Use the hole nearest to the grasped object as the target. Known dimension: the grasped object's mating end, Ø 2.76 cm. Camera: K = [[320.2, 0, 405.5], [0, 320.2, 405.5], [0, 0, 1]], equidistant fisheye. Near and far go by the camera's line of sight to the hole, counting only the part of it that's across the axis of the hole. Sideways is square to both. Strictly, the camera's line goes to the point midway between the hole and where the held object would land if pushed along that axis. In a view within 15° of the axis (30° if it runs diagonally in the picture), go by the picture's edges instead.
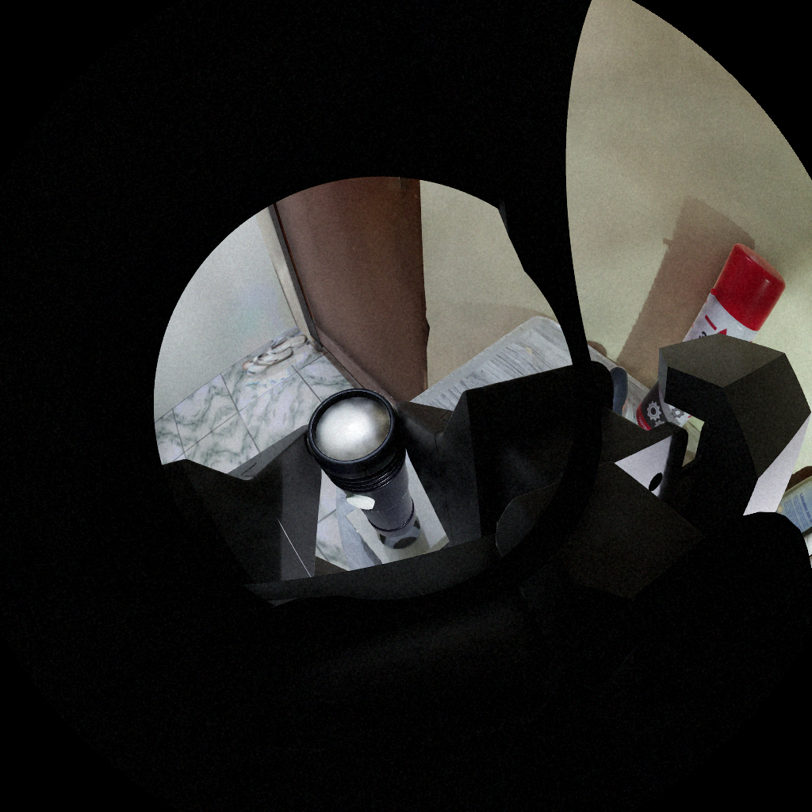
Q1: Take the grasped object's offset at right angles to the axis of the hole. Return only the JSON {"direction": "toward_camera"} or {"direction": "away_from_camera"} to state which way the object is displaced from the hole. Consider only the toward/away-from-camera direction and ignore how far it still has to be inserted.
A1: {"direction": "away_from_camera"}
